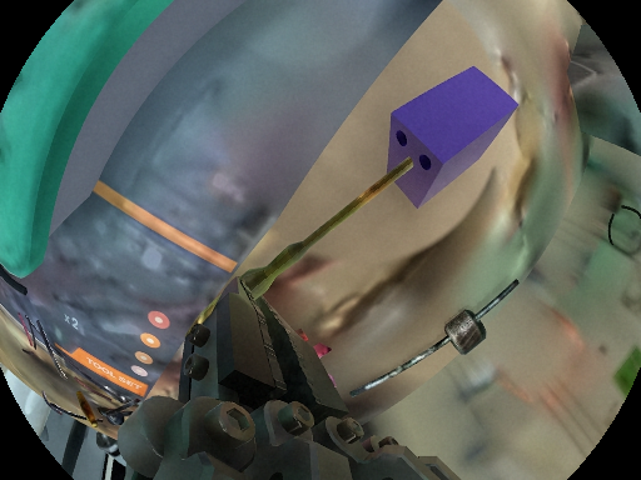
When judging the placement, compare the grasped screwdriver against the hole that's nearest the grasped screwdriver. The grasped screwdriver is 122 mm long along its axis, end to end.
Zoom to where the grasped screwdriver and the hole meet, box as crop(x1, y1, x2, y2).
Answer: crop(320, 90, 450, 220)
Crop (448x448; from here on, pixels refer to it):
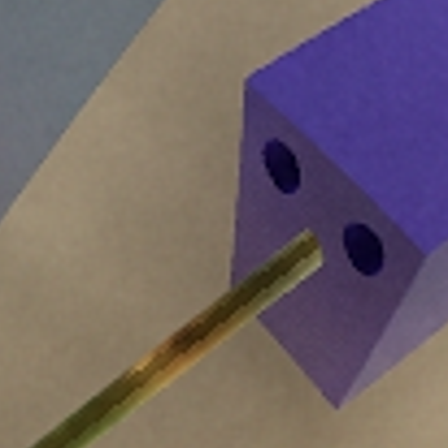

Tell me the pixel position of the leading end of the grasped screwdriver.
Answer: (315, 246)

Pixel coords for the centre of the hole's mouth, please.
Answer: (362, 249)

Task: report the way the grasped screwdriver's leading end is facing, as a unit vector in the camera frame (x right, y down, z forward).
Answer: [0.77, -0.60, -0.20]

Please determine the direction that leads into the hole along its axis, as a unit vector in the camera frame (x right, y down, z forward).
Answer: [0.80, -0.59, -0.08]

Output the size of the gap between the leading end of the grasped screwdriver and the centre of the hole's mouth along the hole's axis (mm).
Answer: 3.3

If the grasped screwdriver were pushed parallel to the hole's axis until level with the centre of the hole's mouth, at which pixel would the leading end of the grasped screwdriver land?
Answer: (338, 229)

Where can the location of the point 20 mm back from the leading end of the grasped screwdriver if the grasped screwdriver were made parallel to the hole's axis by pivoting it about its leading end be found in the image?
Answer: (156, 361)

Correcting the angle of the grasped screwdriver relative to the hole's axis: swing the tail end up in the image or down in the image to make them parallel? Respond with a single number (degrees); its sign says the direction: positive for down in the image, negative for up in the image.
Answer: -1

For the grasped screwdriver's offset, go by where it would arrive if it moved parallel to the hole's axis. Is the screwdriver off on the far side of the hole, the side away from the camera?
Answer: Yes

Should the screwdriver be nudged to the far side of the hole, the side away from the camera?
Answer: No

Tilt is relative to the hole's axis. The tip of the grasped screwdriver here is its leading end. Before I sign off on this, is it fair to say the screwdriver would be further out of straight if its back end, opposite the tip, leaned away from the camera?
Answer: Yes

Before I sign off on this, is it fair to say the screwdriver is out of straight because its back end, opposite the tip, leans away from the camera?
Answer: Yes

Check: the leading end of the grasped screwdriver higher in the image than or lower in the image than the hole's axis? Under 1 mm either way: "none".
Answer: higher

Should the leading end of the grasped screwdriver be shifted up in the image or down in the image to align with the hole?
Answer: down

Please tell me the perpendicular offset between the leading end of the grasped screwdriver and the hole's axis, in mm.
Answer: 3.4
